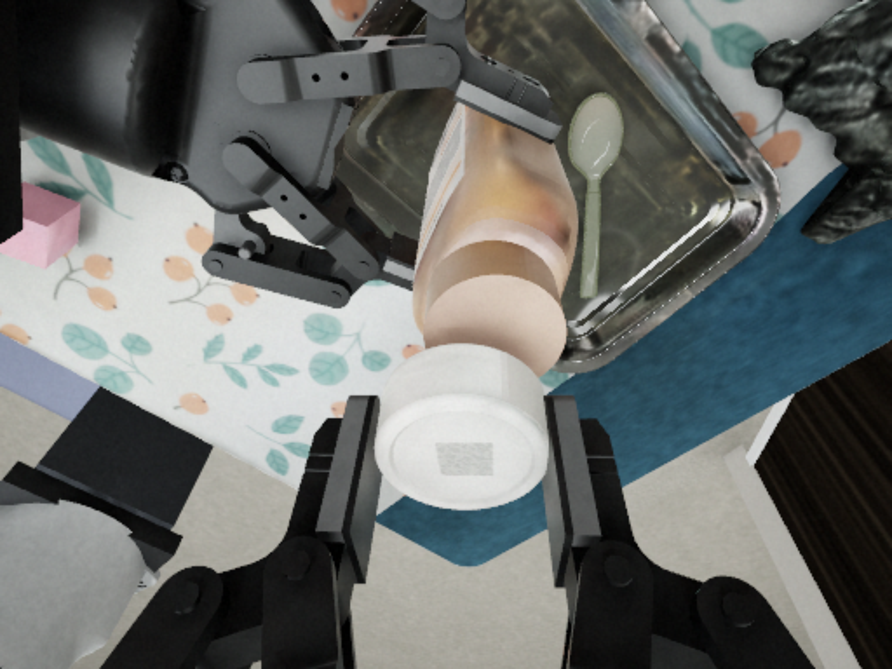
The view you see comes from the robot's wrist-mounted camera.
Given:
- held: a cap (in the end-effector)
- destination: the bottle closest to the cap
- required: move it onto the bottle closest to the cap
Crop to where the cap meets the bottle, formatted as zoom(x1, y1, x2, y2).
zoom(320, 200, 630, 510)
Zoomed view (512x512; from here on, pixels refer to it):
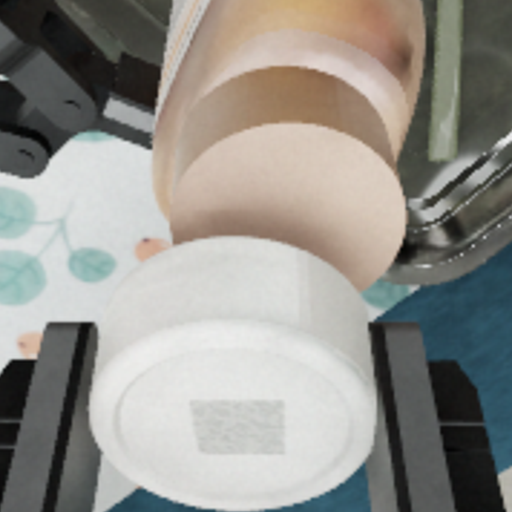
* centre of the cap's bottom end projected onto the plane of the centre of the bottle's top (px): [236, 290]
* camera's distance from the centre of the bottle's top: 14.2 cm
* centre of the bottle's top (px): [287, 225]
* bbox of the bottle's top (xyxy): [169, 124, 405, 313]
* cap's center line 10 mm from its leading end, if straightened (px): [235, 385]
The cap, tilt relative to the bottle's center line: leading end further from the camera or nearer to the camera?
nearer
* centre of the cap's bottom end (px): [235, 337]
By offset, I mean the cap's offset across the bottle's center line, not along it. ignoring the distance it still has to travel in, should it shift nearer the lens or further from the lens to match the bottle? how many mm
nearer the lens, 12.9 mm
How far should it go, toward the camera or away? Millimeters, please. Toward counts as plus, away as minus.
+12.9 mm
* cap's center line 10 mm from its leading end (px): [234, 387]
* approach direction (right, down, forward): [0.03, -0.59, 0.80]
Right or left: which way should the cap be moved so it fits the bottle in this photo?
right
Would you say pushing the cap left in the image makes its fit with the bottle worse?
Yes
